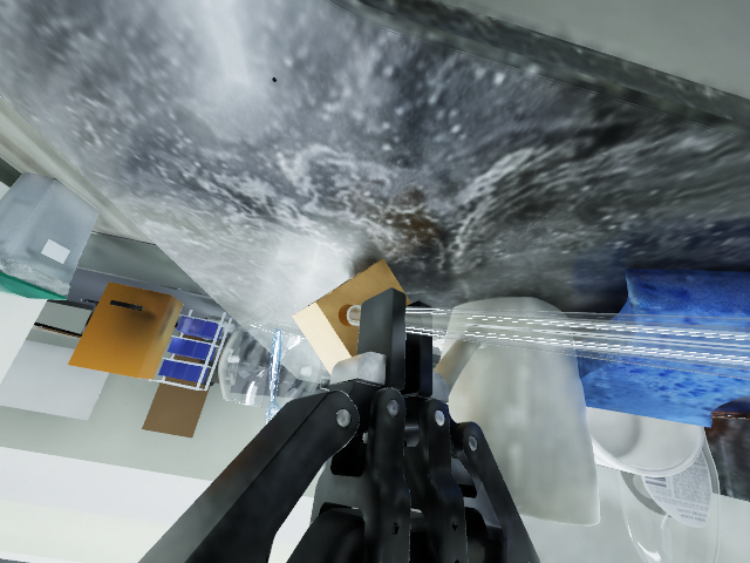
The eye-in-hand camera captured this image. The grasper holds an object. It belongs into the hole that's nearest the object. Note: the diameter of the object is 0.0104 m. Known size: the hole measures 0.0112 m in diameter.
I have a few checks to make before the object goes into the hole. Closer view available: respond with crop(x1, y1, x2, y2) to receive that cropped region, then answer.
crop(290, 250, 410, 370)
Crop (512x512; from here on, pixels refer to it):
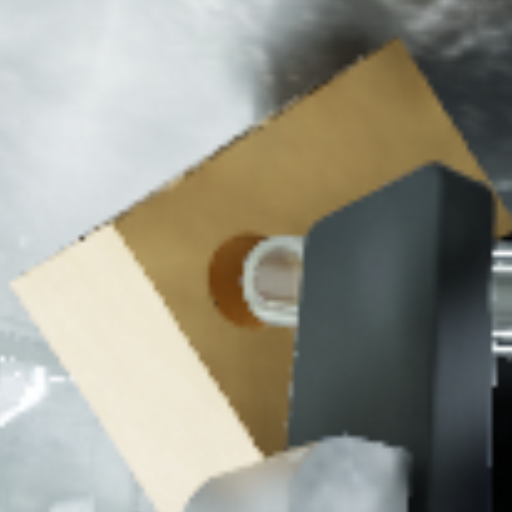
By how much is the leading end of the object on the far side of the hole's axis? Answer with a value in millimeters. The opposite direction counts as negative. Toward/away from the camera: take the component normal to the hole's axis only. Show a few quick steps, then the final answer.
Leading end at (279, 279), hole at (251, 280)
Gap along the axis ≈ 2.0 mm
Pushed straight in, it lands at (272, 282)
Its miss has a component of 18.7 px farther from the camera
Scale that way ≈ 7.7 px/mm
Offset = 18.7 / 7.7 = 2.4 mm
=> 2.4
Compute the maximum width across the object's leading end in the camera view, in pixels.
90
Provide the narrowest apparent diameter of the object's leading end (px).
76
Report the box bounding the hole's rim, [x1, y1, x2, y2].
[207, 232, 295, 329]
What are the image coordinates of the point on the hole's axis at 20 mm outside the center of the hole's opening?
(328, 251)
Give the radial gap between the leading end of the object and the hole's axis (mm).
2.6
